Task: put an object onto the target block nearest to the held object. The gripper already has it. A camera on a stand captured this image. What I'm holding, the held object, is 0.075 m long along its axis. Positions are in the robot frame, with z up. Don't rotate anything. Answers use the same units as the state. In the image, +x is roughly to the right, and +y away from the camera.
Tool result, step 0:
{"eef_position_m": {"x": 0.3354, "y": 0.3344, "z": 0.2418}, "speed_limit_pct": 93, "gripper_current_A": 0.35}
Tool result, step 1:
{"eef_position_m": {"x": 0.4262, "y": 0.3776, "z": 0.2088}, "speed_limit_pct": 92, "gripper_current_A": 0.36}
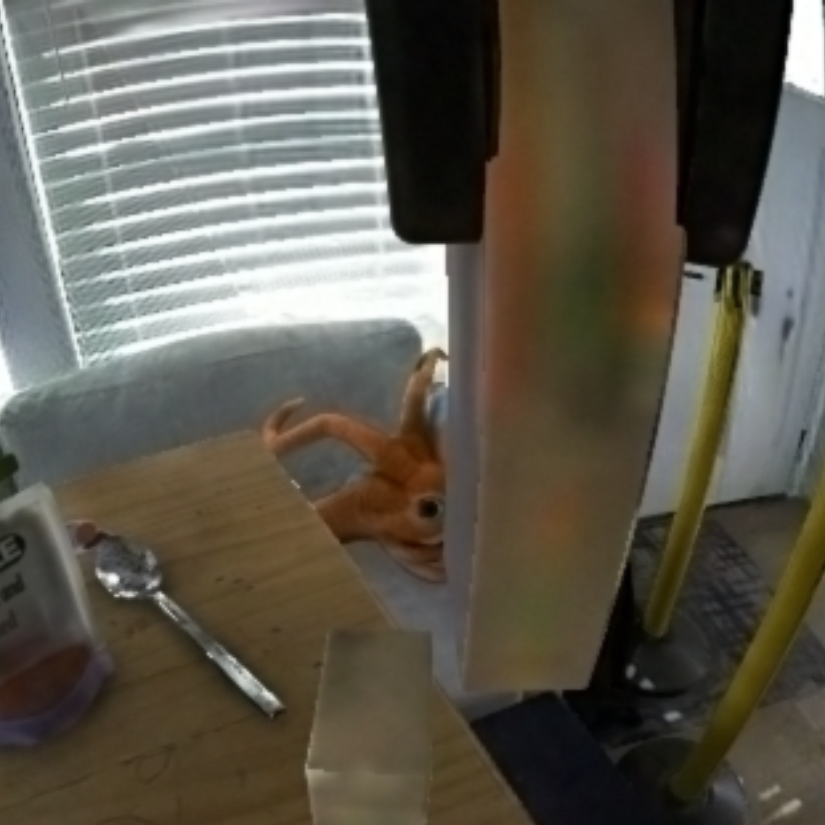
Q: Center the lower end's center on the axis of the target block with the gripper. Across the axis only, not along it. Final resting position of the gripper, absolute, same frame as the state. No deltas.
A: {"x": 0.4093, "y": 0.3720, "z": 0.2088}

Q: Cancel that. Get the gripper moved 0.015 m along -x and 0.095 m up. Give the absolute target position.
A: {"x": 0.4112, "y": 0.3776, "z": 0.3038}

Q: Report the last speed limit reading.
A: 92%
